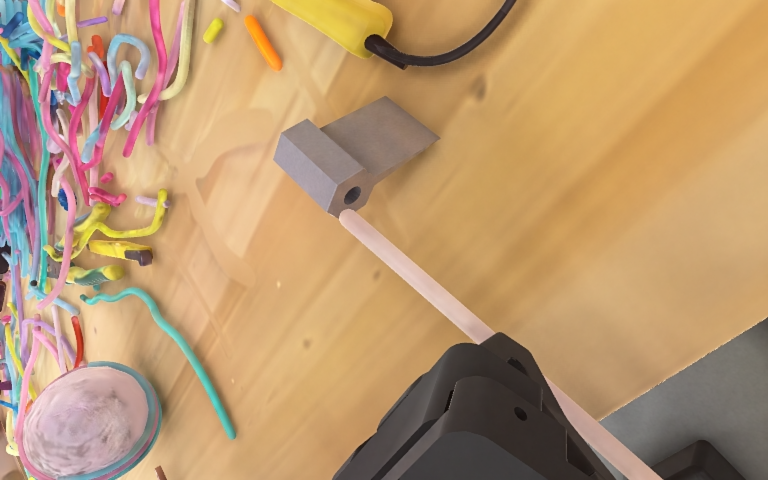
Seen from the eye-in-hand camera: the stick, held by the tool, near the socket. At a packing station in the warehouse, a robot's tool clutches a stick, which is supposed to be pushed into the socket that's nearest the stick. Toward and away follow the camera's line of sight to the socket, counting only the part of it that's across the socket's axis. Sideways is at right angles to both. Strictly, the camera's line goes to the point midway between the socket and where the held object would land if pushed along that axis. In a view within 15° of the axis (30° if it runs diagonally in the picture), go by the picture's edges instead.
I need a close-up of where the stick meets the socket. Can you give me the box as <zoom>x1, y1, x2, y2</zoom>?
<zoom>270, 160, 400, 290</zoom>
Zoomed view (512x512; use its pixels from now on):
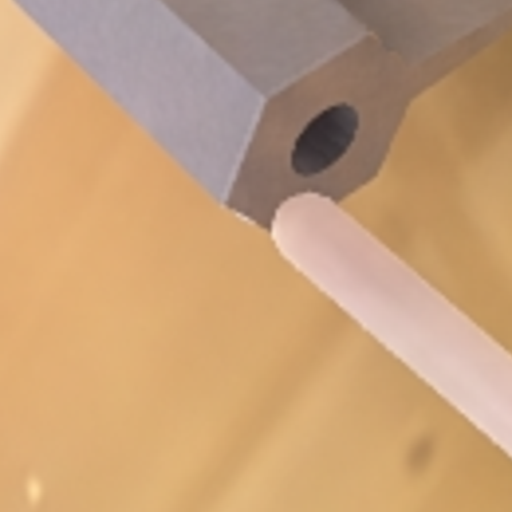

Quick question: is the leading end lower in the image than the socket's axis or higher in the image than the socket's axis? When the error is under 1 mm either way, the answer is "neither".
Lower

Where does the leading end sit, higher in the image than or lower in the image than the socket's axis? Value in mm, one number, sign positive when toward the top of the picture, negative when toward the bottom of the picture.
-8.2

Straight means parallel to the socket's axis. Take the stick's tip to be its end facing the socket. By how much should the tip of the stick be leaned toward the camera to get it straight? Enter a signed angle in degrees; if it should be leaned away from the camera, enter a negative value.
-11°

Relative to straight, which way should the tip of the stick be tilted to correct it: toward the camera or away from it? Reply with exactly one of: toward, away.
away

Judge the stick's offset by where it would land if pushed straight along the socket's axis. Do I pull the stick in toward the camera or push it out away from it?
Push it out away from the camera, 3.6 mm.

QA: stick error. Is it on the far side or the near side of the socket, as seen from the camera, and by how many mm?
Near side, 3.6 mm

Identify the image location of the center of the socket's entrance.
(325, 140)

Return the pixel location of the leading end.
(284, 208)

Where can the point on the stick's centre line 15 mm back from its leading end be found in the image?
(387, 298)

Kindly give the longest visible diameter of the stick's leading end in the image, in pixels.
60

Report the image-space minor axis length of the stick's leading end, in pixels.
21

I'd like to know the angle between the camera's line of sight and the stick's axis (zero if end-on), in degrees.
70

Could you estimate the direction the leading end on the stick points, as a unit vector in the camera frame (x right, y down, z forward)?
[-0.73, -0.64, 0.25]

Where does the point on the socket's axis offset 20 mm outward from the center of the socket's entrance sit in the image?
(446, 252)

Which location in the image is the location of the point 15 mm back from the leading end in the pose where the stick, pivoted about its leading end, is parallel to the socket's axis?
(375, 296)

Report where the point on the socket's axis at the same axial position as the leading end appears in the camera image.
(350, 163)

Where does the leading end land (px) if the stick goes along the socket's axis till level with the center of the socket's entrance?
(259, 183)
